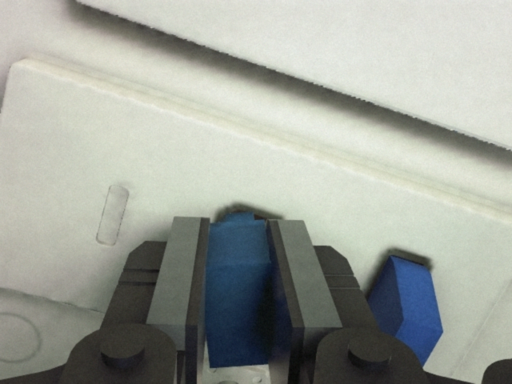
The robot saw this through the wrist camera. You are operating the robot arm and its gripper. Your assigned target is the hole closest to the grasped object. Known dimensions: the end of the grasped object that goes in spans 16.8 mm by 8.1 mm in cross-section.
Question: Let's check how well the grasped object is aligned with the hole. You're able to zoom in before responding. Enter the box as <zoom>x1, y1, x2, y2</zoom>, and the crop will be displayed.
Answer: <zoom>150, 150, 340, 340</zoom>
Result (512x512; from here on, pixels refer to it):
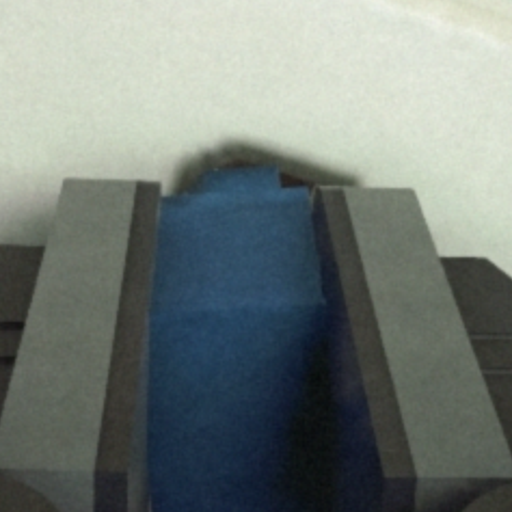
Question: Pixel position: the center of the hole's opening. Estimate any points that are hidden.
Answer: (237, 278)
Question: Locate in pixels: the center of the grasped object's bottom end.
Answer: (234, 262)
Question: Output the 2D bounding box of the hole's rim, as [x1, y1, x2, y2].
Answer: [146, 167, 338, 392]
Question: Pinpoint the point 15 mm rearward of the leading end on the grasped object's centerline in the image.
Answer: (237, 359)
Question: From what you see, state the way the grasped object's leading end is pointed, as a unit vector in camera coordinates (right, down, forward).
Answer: [-0.05, -0.37, 0.93]
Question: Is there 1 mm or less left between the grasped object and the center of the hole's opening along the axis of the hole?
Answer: yes
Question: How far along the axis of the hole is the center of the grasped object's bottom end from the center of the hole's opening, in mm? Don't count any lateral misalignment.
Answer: 0.7 mm
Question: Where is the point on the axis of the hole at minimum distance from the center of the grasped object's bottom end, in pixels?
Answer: (237, 282)
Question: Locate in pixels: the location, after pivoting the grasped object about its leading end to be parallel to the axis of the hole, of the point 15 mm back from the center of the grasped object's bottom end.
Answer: (237, 362)
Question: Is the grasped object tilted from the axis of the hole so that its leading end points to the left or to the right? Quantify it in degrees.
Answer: 0 degrees
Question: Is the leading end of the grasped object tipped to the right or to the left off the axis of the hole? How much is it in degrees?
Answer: 0 degrees
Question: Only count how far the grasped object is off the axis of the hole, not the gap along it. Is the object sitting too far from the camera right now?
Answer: No
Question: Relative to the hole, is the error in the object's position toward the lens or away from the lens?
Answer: Toward the lens
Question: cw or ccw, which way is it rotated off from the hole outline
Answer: ccw
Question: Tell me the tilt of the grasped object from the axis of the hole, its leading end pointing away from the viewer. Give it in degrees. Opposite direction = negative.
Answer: 1
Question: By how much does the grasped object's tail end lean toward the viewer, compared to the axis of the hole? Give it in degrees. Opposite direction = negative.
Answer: 1
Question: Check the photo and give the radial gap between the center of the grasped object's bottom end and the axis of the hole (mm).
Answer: 1.8
